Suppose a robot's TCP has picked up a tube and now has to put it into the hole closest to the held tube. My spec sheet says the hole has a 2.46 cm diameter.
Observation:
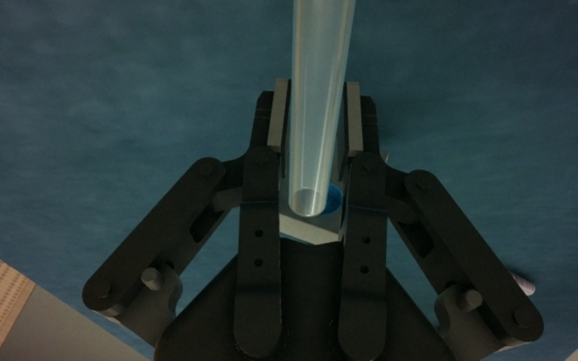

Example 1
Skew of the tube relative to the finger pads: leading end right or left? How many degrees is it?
0 deg

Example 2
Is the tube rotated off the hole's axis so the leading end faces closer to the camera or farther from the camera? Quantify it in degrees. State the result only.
0 deg

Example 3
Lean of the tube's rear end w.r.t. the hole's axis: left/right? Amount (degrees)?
0 deg

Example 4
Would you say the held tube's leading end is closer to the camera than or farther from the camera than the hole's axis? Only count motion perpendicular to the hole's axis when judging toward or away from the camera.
closer

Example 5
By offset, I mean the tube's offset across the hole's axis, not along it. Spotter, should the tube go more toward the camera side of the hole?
No
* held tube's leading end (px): [307, 202]
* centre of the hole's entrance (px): [321, 197]
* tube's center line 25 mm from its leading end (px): [309, 171]
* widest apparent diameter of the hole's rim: 41 px
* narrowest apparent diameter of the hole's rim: 32 px
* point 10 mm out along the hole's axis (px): [322, 186]
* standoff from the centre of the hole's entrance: 10 mm
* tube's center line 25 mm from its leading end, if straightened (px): [309, 172]
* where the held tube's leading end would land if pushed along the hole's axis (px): [306, 212]
